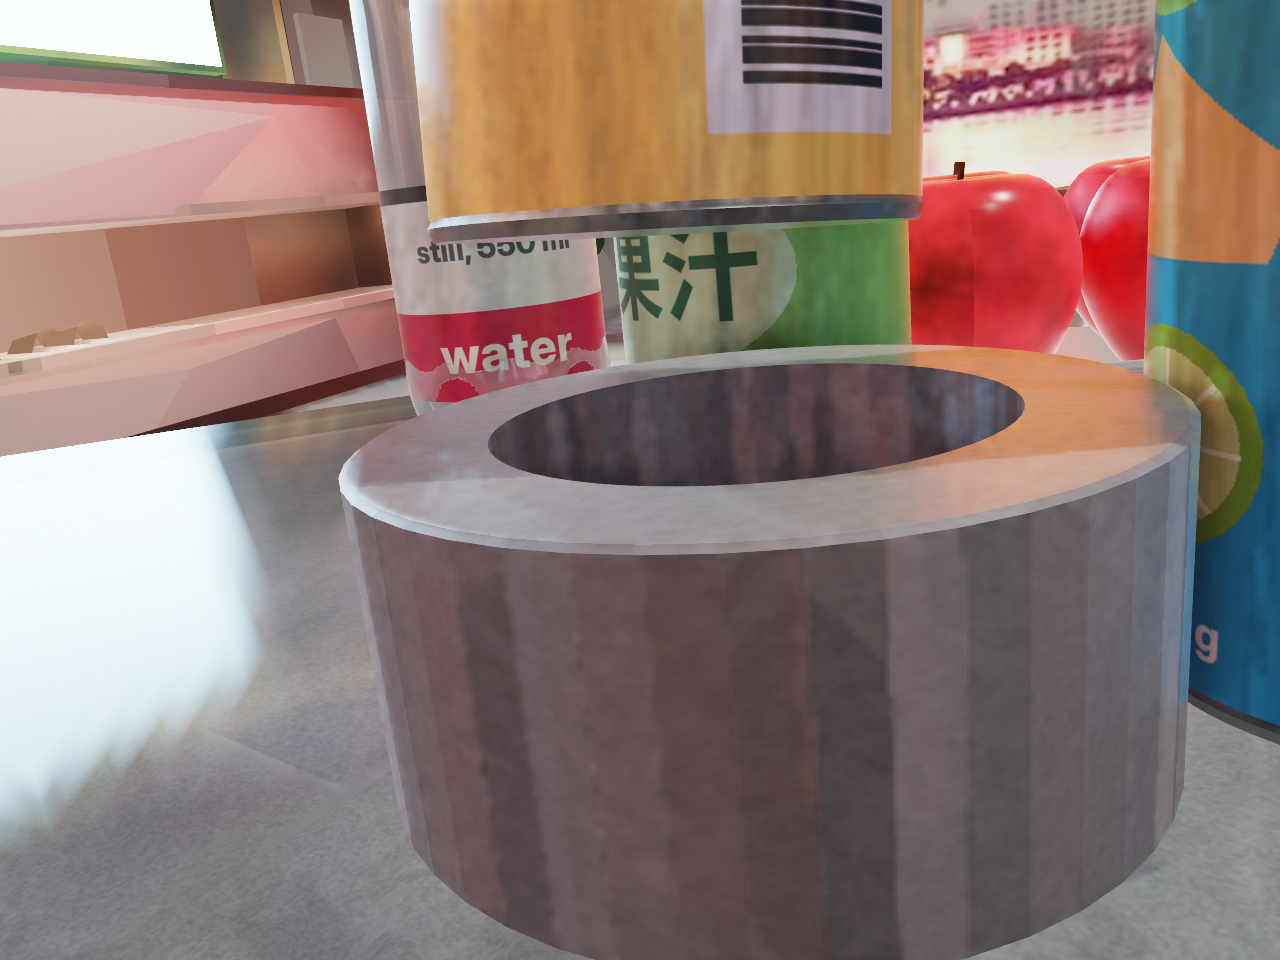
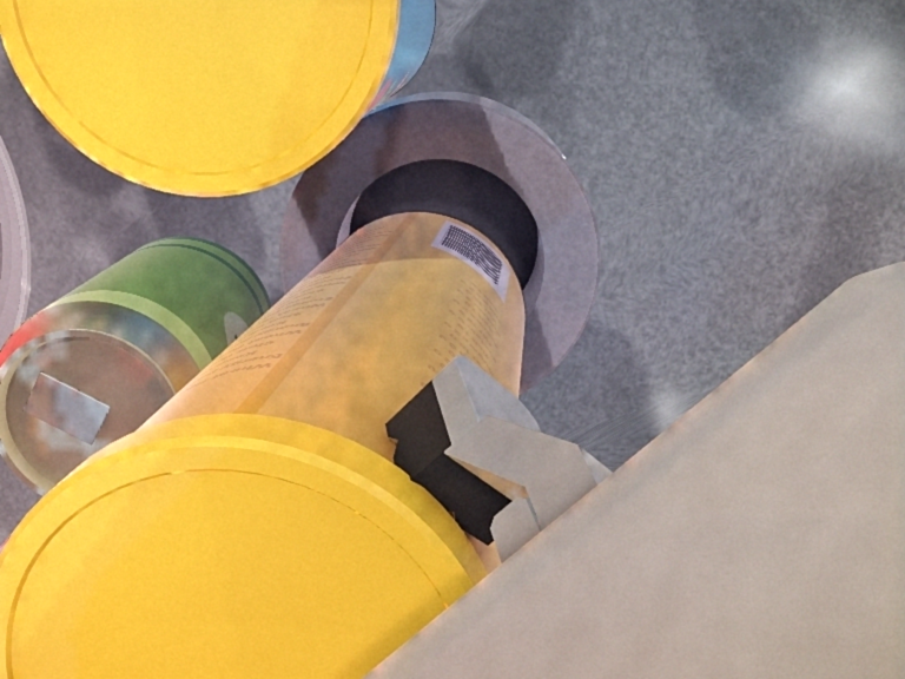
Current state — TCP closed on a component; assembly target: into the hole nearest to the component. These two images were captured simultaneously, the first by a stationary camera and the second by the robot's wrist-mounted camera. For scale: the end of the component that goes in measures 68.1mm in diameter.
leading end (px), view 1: (674, 231)
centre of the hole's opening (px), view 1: (747, 411)
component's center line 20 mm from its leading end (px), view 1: (667, 81)
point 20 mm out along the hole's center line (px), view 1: (737, 264)
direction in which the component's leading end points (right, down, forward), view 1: [0.05, 0.97, 0.22]
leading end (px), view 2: (420, 315)
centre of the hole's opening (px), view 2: (439, 264)
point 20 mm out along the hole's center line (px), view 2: (437, 278)
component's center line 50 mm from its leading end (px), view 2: (398, 360)
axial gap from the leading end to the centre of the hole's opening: 25 mm
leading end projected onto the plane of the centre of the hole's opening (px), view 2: (424, 295)
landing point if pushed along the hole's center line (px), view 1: (688, 403)

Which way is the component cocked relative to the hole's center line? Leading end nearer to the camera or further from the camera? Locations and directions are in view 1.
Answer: nearer

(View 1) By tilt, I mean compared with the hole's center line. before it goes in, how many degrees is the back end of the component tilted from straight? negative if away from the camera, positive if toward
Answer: -3°

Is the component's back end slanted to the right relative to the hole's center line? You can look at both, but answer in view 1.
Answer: yes

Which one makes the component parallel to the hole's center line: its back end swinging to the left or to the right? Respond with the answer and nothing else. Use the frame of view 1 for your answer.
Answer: left

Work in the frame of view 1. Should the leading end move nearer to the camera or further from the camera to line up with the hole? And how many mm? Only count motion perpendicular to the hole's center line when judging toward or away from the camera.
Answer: nearer, 9 mm

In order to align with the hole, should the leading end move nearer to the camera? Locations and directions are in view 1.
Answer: yes

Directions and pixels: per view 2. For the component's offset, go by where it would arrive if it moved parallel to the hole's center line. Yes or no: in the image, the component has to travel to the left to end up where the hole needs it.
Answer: No

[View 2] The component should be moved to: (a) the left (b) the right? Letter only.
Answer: b
